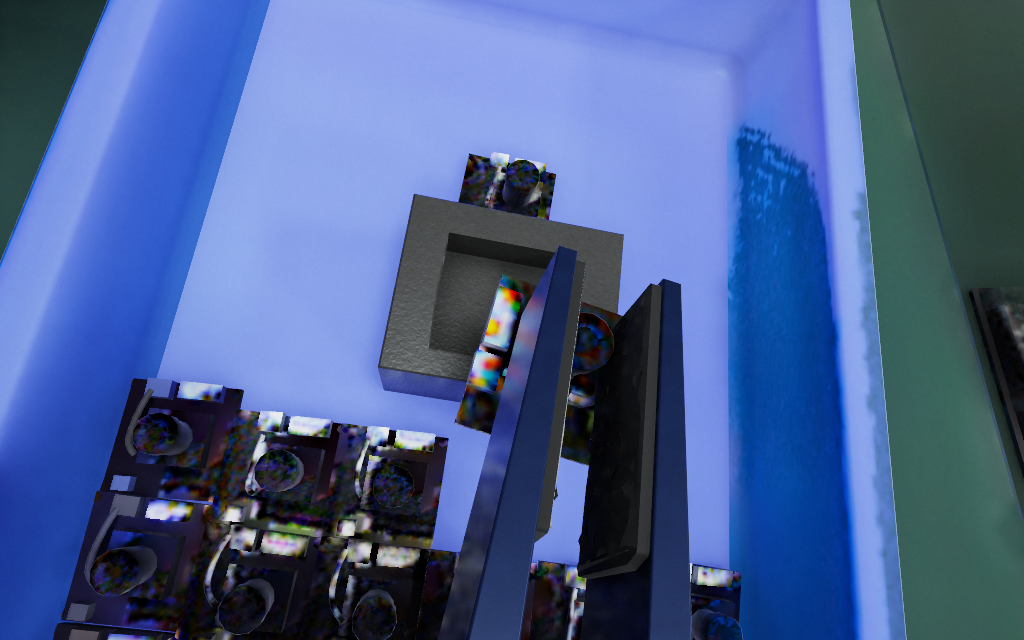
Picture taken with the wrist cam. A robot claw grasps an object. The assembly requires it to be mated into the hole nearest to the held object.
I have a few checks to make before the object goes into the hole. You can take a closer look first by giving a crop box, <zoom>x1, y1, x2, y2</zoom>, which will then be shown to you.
<zoom>170, 40, 770, 640</zoom>
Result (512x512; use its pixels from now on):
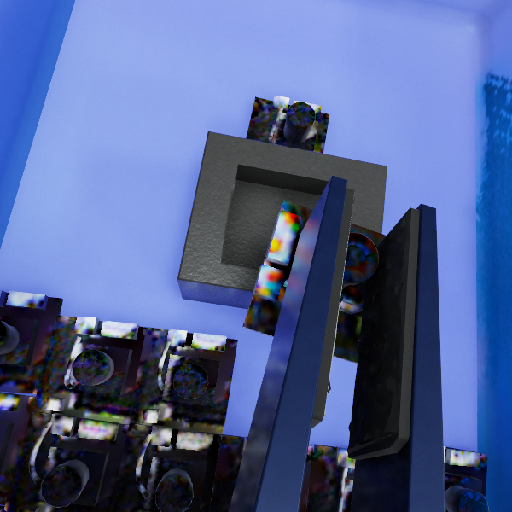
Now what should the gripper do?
Swing the object's back end 2.2° to the left and 3.7° toward the top of the picture, pivoting on its lower end. Turn it 8.5° anticlockwise, as seen from its back end. Move the object 7.5 mm to the left and 32.7 mm toward the top of the picture. Then push it straight in.
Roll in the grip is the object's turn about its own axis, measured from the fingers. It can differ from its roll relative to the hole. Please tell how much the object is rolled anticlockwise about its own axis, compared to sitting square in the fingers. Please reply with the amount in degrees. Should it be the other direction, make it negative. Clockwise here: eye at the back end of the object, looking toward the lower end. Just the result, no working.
-2.6
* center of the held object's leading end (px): [325, 283]
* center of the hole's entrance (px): [280, 221]
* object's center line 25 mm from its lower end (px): [352, 268]
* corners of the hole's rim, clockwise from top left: [236, 163], [338, 183], [327, 281], [218, 262]
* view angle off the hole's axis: 20.5°
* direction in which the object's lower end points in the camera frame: [-0.19, 0.23, 0.95]
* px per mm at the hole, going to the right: 2.6
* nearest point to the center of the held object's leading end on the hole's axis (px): [299, 177]
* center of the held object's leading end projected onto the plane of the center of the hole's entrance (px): [300, 307]
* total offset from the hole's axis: 33.5 mm
